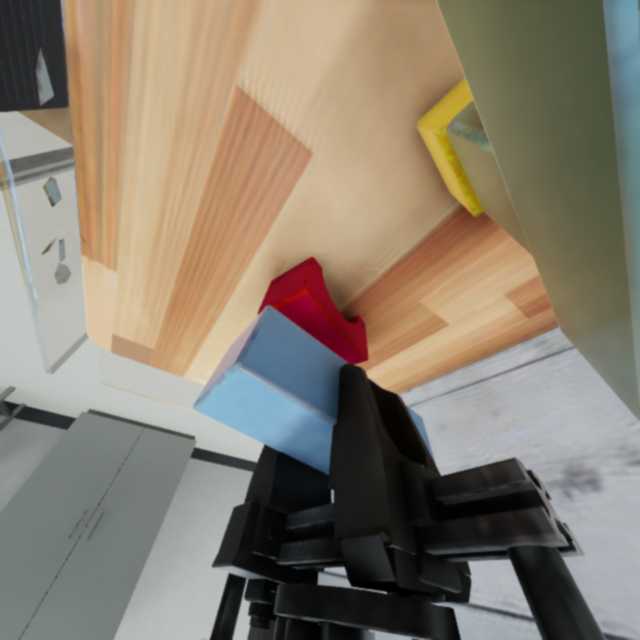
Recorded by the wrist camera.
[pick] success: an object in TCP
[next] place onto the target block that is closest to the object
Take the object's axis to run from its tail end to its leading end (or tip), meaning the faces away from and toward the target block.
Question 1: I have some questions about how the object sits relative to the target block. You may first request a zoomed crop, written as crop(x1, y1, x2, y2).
crop(190, 250, 460, 520)
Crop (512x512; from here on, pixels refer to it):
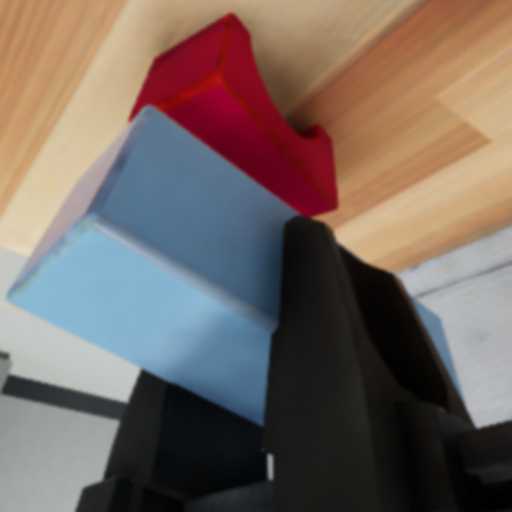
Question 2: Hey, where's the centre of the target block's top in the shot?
[241, 171]
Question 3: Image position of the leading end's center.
[272, 253]
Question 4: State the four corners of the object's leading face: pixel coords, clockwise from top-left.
[149, 98], [442, 315], [351, 354], [74, 182]
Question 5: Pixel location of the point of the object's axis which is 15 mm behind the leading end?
[268, 313]
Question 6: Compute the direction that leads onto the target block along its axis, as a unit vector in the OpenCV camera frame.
[0.08, -0.71, 0.70]
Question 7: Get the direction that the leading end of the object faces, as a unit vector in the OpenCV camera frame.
[0.10, -0.58, 0.81]
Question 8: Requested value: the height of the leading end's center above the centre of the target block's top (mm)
24.4
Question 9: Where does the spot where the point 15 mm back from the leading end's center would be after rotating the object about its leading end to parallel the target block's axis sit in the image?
[269, 319]
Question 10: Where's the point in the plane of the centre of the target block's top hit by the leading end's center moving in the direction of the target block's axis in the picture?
[275, 172]
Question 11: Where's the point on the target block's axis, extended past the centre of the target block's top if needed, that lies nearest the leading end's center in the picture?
[232, 252]
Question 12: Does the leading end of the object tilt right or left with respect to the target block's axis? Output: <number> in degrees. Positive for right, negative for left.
1
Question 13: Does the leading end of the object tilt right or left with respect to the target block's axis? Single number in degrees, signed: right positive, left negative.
1
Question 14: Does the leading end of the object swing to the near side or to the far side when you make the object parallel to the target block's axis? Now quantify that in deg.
10° to the near side
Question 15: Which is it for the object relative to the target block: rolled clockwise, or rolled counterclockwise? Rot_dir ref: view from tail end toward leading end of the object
Counterclockwise
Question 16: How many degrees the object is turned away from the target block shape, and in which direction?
14° counterclockwise
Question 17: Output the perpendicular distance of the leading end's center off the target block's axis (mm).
9.3
